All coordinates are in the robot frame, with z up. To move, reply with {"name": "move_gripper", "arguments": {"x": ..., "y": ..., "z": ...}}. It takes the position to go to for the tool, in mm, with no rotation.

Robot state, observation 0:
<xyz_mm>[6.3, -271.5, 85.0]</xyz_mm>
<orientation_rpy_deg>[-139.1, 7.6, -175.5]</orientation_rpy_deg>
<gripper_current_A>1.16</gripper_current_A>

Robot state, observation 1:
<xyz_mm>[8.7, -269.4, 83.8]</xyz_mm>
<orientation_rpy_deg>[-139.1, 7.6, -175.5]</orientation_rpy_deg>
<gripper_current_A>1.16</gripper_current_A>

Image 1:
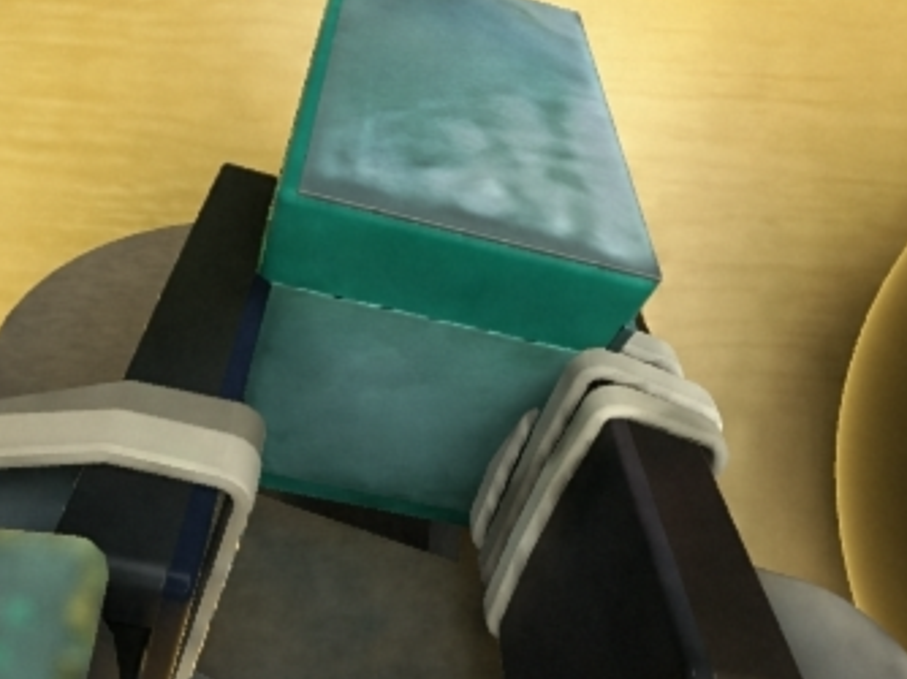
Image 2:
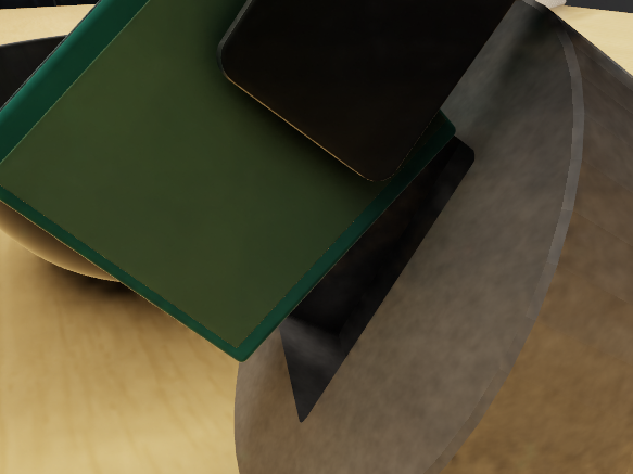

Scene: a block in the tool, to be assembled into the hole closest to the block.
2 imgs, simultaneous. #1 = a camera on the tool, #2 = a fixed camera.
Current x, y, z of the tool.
[8.7, -269.4, 83.8]
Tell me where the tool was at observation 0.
[6.3, -271.5, 85.0]
